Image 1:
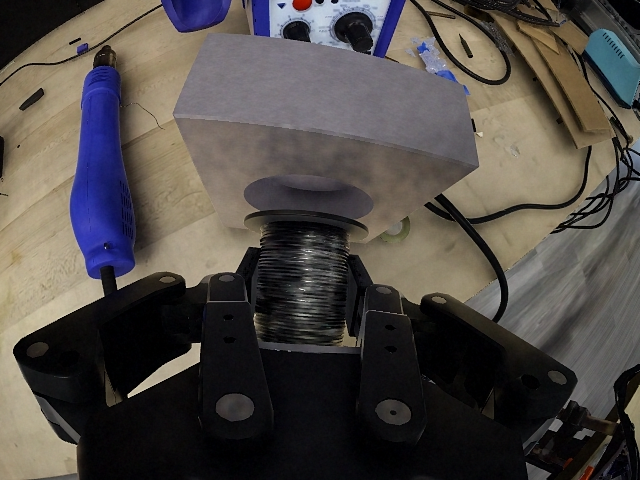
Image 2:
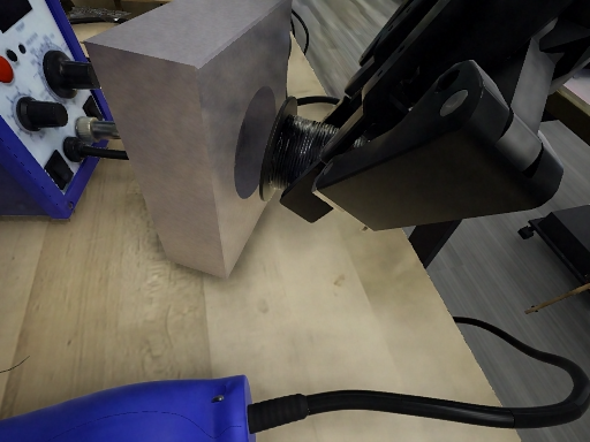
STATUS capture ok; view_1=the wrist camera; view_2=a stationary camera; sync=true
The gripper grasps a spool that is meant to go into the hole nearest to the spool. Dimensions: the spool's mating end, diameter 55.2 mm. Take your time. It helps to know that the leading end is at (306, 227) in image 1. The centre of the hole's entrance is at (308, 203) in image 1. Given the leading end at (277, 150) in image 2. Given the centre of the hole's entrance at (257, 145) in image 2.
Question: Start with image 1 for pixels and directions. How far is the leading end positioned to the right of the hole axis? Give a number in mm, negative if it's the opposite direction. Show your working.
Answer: Leading end at (306, 227), hole at (308, 203)
Gap along the axis ≈ 11.1 mm
Pushed straight in, it lands at (308, 203)
Its miss has a component of 0.3 px right
Scale that way ≈ 2.22 px/mm
Offset = 0.3 / 2.22 = 0.1 mm
=> 0.1
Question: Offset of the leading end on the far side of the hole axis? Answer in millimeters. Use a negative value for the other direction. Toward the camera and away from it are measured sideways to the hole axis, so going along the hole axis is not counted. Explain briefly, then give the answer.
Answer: Image 1: leading end at (306, 227), hole at (308, 203)
Image 2: leading end at (277, 150), hole at (257, 145)
Let g be the gap along the axis, d the offset away from image 1's camera, and s the offset to the right in image 1
s ≈ 0.2 mm
In image 1 it looks 10.5 mm out along the axis: 0.94 g + 0.35 d = 10.5
In image 2 it looks 0.2 mm across the axis (down is positive): 0.73 d - 0.69 s = 0.2
Solving: g = 11.0 mm, d = 0.5 mm
=> 0.5
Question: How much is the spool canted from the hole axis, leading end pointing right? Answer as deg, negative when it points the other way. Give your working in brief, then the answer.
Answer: Leading end at (306, 227)
30 mm back along its center line: (300, 295)
If it were straight, that would be at (299, 295)
The difference has a component of 0.3 px right
At about 2.36 px/mm, that's 0.3 / 2.36 = 0.1 mm
Its back end leans asin(0.1 / 30) = 0° that way
=> 0
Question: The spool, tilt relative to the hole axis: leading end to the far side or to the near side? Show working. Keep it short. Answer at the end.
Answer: If it were straight, the spool would be seen about 74° from end-on
It's seen about 77° from end-on
Its back end leans 77 - 74 = 3° to the far side, so its leading end points to the near side
=> Near side
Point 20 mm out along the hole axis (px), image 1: (304, 246)
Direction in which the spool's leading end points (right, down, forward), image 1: [0.08, -0.98, 0.18]
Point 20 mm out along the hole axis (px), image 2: (294, 154)
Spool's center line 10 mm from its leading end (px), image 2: (296, 156)
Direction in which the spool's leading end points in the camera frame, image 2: [-0.95, -0.30, 0.08]
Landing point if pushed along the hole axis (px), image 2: (257, 145)
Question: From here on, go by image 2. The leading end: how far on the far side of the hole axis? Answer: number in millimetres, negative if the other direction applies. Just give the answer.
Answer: 0.4
